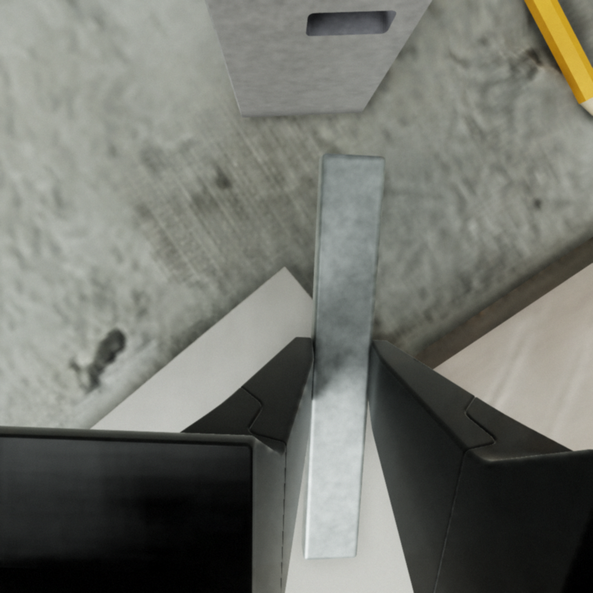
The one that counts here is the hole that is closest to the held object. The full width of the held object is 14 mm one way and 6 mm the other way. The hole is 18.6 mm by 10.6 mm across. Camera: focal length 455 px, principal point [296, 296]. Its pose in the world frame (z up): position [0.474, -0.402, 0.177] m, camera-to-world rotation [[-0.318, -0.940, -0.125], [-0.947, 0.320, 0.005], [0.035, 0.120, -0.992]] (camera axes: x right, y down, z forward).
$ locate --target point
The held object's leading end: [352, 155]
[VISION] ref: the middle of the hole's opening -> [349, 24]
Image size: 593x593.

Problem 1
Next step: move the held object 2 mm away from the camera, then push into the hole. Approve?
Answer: No. Tilt the held object's back end 5° right and 4° toward the camera, pivoting on its leading end. Twist it 4° counterclockwise, as seen from its back end. Then make that move, and guide it straight in.

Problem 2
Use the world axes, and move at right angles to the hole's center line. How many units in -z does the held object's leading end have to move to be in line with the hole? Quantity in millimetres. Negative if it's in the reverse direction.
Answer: 2

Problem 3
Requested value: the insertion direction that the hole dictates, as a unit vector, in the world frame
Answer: [0.96, -0.27, 0.00]

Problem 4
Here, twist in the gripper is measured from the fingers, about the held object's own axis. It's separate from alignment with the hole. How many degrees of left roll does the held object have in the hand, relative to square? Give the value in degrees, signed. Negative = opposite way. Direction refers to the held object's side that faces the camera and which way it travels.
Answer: -6

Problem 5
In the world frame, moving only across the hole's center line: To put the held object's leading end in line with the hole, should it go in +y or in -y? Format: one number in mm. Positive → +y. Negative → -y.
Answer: -1

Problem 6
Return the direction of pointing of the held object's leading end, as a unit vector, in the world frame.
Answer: [0.93, -0.35, 0.08]

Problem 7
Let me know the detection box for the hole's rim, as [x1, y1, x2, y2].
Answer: [305, 10, 398, 36]

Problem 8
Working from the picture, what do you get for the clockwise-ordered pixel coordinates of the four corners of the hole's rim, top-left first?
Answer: [308, 13], [398, 10], [386, 33], [305, 36]

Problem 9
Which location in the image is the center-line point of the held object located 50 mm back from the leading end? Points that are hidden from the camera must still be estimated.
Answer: [339, 371]

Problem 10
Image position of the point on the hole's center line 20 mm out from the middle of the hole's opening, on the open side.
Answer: [352, 119]

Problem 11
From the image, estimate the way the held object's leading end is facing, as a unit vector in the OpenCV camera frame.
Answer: [0.04, -0.98, -0.19]

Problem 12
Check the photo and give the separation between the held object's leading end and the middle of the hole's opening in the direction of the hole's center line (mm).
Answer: 28 mm

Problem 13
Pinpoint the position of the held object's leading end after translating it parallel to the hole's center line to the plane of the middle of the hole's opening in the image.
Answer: [348, 19]
